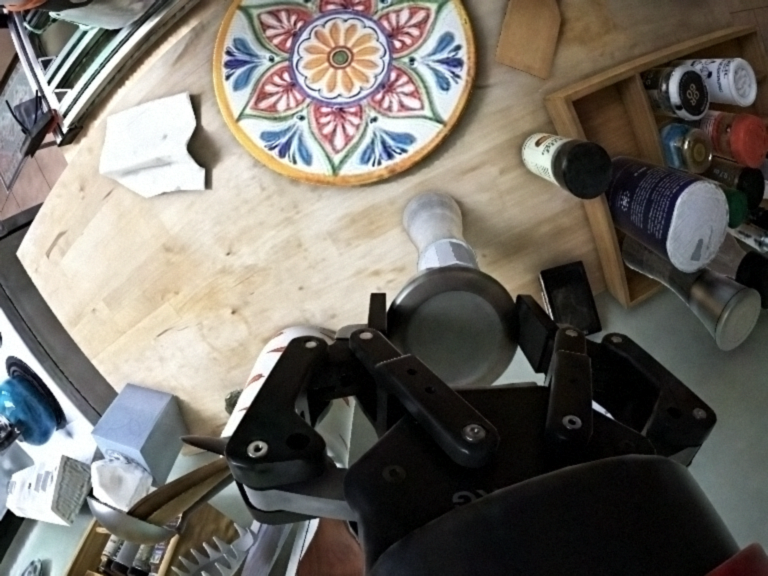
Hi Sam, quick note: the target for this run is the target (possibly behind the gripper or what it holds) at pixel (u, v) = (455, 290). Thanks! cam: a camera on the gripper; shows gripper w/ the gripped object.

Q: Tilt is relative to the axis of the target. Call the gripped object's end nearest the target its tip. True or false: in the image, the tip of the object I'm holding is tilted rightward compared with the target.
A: False

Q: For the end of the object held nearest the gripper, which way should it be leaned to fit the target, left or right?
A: left

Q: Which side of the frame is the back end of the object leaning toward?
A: Right

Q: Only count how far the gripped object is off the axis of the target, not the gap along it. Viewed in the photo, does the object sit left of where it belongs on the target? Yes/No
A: Yes

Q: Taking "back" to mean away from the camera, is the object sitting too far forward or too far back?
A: too far forward

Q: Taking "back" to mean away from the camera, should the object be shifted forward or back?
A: back

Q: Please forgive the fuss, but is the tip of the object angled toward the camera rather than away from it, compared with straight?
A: No

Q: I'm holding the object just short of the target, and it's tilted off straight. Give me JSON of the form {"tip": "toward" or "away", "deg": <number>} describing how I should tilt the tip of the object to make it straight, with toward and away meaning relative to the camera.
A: {"tip": "toward", "deg": 14}

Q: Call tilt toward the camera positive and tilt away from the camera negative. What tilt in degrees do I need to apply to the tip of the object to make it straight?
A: +14°
